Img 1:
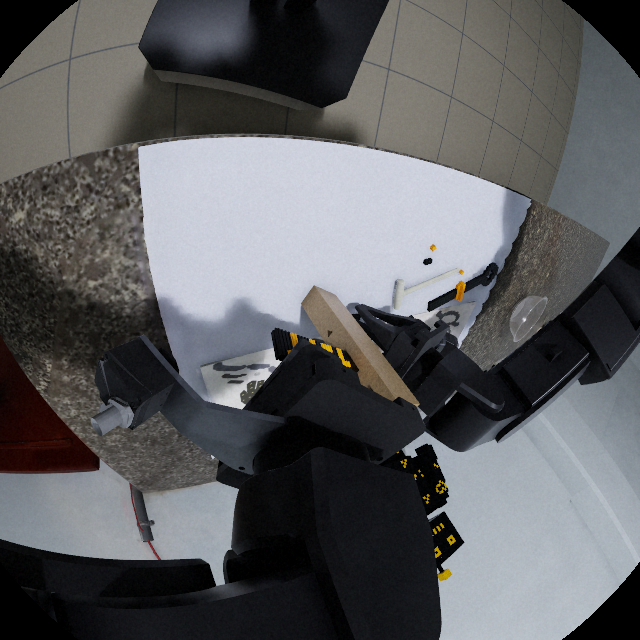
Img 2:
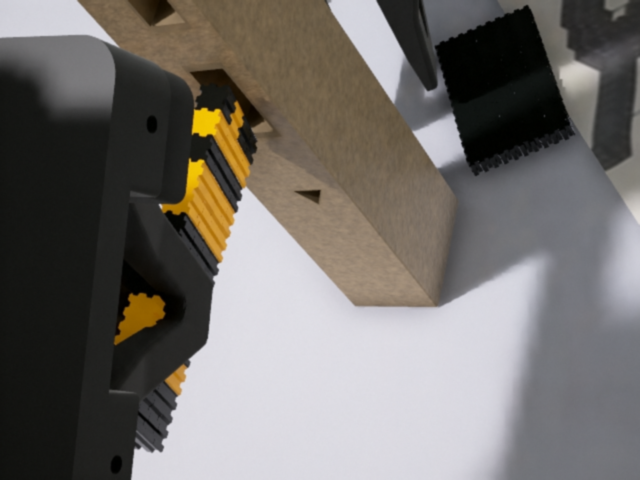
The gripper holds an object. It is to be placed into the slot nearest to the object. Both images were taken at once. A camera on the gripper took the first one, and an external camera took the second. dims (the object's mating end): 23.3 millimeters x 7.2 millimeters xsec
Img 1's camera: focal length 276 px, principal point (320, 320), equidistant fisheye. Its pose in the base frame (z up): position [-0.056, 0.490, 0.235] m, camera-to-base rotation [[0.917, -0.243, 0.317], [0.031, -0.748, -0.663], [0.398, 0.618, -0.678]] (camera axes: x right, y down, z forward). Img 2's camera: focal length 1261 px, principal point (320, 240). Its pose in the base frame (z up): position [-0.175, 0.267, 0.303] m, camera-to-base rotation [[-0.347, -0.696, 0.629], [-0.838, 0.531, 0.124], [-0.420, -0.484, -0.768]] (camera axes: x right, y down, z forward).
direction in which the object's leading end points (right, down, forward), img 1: [0.70, 0.29, 0.65]
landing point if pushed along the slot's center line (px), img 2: (234, 101)
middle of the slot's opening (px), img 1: (349, 363)
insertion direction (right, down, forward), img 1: [0.72, 0.25, 0.65]
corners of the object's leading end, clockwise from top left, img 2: (201, 81), (230, 84), (258, 140), (231, 137)
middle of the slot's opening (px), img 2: (232, 102)
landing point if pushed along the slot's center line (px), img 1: (349, 364)
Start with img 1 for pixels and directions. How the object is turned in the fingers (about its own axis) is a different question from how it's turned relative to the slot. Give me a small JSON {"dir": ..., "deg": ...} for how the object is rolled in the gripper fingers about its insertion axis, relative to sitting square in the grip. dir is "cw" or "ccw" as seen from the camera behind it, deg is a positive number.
{"dir": "cw", "deg": 10}
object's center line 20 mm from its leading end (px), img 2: (205, 188)
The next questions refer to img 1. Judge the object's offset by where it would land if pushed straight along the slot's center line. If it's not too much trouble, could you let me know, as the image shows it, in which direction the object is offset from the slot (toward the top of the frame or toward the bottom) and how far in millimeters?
Toward the bottom of the frame, 1 mm
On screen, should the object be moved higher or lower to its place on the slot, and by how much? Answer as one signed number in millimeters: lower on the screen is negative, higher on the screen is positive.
+1 mm
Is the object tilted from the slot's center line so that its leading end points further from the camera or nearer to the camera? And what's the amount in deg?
1 deg further
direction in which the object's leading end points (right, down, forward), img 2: [0.25, -0.88, 0.40]
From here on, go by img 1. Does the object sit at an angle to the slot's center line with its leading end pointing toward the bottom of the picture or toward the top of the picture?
down
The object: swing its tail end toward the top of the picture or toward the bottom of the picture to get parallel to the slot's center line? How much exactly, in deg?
3 deg down
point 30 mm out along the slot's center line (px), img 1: (325, 358)
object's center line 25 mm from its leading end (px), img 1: (327, 358)
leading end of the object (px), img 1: (347, 363)
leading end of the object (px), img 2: (230, 111)
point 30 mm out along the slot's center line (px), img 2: (198, 216)
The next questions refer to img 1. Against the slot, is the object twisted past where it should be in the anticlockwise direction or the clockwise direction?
clockwise
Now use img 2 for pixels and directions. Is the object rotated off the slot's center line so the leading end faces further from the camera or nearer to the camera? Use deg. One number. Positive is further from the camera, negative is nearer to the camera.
-2
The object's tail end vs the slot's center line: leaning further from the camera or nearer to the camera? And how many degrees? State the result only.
2 deg further
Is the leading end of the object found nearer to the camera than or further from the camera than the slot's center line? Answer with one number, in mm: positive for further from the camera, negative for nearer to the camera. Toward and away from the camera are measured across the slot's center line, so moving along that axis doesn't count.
-1
